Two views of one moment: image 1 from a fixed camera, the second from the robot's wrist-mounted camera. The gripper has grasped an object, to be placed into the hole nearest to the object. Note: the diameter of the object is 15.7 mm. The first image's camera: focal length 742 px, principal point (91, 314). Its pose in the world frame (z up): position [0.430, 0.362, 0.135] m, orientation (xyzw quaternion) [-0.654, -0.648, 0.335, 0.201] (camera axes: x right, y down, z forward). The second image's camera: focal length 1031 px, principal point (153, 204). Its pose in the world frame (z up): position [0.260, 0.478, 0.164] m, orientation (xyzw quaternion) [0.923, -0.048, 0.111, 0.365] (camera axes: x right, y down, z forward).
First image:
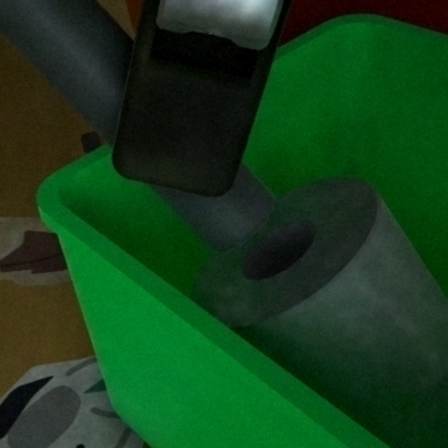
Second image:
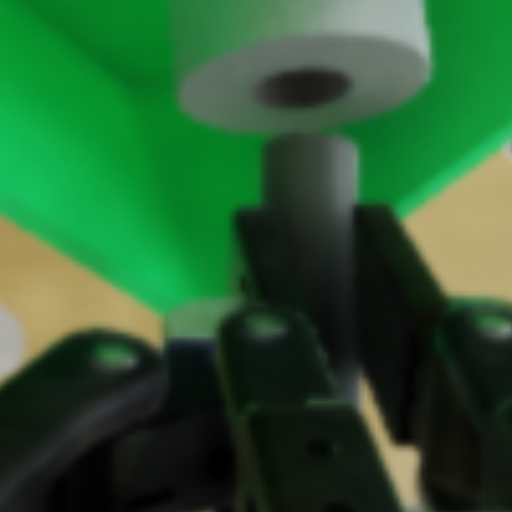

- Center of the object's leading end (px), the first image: (245, 226)
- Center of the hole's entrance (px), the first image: (277, 249)
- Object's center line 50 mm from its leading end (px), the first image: (61, 31)
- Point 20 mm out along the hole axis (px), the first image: (220, 174)
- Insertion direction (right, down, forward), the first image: [0.63, 0.67, 0.40]
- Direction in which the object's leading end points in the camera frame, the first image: [0.70, 0.65, 0.29]
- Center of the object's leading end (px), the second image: (307, 140)
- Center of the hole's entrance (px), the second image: (301, 89)
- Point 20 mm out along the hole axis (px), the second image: (313, 204)
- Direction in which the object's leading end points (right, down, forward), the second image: [0.01, -0.98, 0.18]
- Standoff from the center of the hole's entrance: 8.3 mm
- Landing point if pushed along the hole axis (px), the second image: (302, 94)
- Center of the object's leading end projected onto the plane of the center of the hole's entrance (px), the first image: (268, 256)
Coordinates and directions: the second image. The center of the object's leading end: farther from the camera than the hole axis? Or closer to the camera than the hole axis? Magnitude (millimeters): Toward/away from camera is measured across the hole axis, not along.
Farther, 2.2 mm
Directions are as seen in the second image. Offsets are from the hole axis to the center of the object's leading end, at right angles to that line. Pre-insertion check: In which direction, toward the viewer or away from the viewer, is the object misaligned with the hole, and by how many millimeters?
Away from the viewer, 2.2 mm
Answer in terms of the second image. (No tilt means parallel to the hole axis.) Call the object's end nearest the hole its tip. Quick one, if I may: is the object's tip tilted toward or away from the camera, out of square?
Toward
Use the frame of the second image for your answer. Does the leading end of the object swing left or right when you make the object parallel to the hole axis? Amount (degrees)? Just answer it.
Left, 5.0 degrees
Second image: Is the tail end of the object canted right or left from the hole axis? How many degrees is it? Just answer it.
Left, 5.0 degrees
